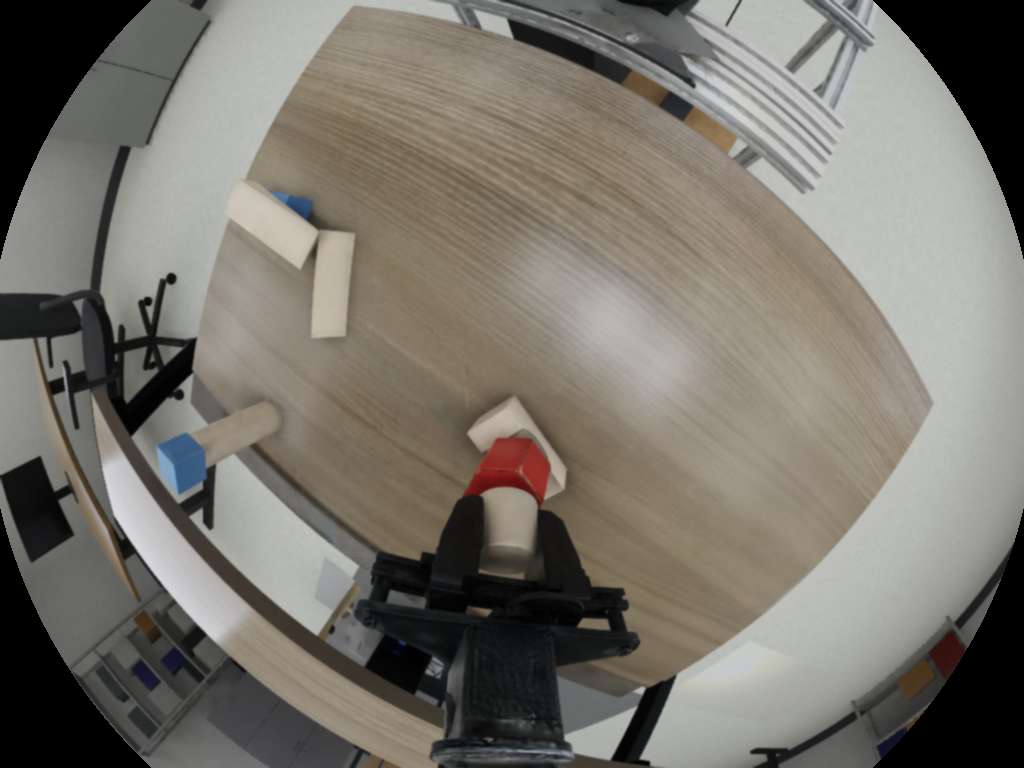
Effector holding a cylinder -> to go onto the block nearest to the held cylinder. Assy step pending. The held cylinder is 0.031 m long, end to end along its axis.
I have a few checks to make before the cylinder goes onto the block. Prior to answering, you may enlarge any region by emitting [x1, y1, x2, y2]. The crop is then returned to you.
[400, 420, 600, 620]
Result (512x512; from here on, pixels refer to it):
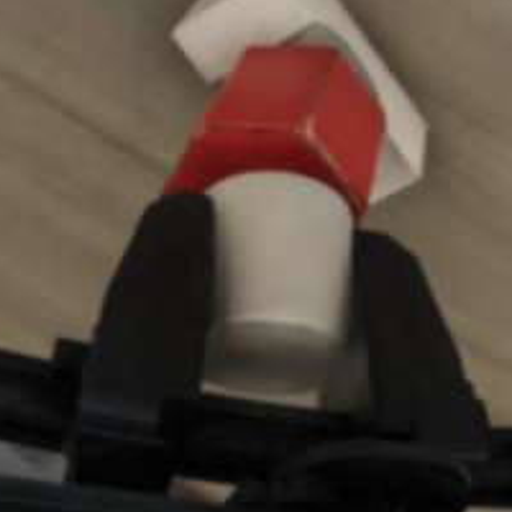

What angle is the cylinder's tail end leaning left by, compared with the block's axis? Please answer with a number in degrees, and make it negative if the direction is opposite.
-13

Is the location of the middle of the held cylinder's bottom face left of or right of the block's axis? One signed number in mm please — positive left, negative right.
-3.3

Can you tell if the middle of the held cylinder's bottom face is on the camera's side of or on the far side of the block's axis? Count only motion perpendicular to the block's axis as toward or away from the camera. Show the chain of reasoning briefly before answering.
Leading end at (273, 217), block at (258, 210)
Gap along the axis ≈ 6.9 mm
Pushed straight on, it lands at (281, 198)
Its miss has a component of 19.2 px towards the camera
Scale that way ≈ 4.18 px/mm
Offset = 19.2 / 4.18 = 4.6 mm
Final answer: Camera's side

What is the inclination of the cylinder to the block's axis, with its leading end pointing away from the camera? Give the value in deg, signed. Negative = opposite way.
-17

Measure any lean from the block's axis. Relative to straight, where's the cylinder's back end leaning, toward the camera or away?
It's leaning away from the camera.
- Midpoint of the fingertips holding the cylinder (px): (267, 259)
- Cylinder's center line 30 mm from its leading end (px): (264, 357)
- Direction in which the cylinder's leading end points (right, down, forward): [0.04, -0.57, 0.82]
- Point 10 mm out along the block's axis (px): (246, 238)
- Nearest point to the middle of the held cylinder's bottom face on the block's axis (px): (250, 229)
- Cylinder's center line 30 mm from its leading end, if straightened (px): (236, 316)
